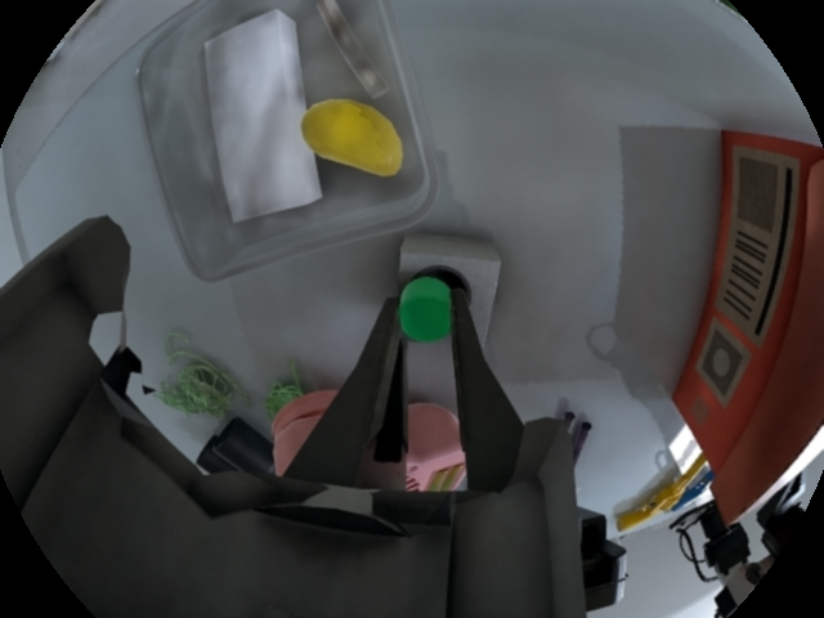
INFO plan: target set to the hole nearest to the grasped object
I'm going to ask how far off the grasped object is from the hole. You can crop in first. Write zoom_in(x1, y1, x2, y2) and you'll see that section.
zoom_in(370, 230, 500, 360)
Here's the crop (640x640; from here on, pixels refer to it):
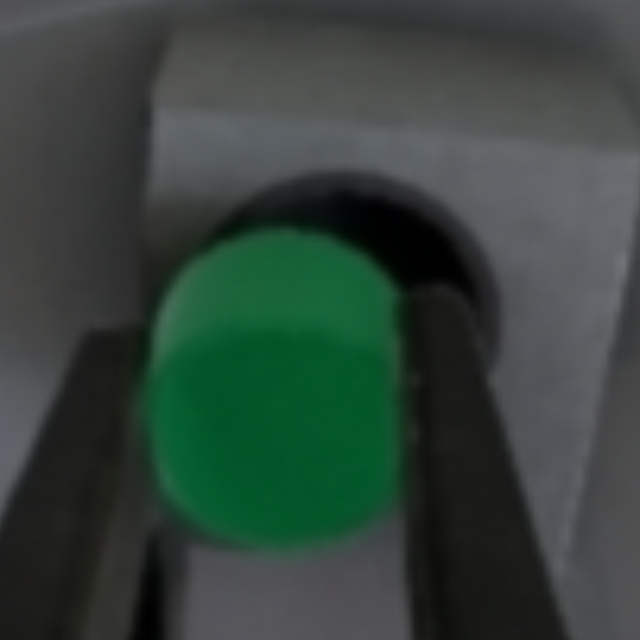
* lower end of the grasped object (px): (285, 347)
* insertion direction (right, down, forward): [0.08, -0.49, 0.87]
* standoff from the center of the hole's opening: 3.7 mm
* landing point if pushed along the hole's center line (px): (286, 326)
